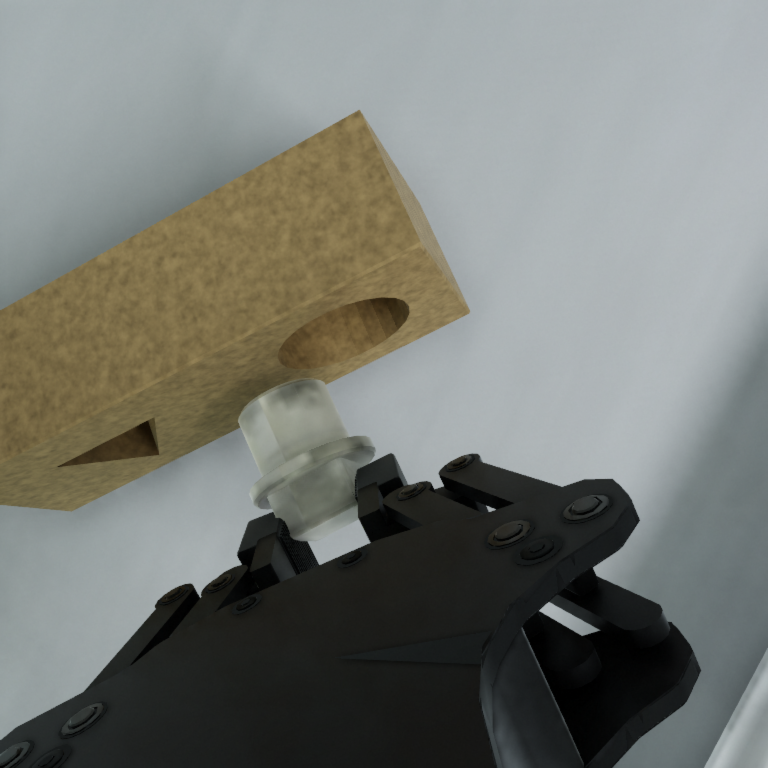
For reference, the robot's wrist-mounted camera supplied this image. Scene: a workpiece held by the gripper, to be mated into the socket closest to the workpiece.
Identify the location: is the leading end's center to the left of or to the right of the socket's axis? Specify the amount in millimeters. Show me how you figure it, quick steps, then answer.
Leading end at (280, 399), socket at (344, 335)
Gap along the axis ≈ 8.4 mm
Pushed straight in, it lands at (267, 364)
Its miss has a component of 82.7 px to the left
Scale that way ≈ 4.74 px/mm
Offset = 82.7 / 4.74 = 17.4 mm
So: Left, 17.4 mm

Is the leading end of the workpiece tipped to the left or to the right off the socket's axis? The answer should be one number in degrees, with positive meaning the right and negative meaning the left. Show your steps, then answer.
Leading end at (280, 399)
20 mm back along its center line: (319, 485)
If it were straight, that would be at (313, 487)
The difference has a component of 5.9 px to the right
At about 5.0 px/mm, that's 5.9 / 5.0 = 1.2 mm
Its rear end leans asin(1.2 / 20) = 3° that way, so its leading end points to the left
So: -3
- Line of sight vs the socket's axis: 69°
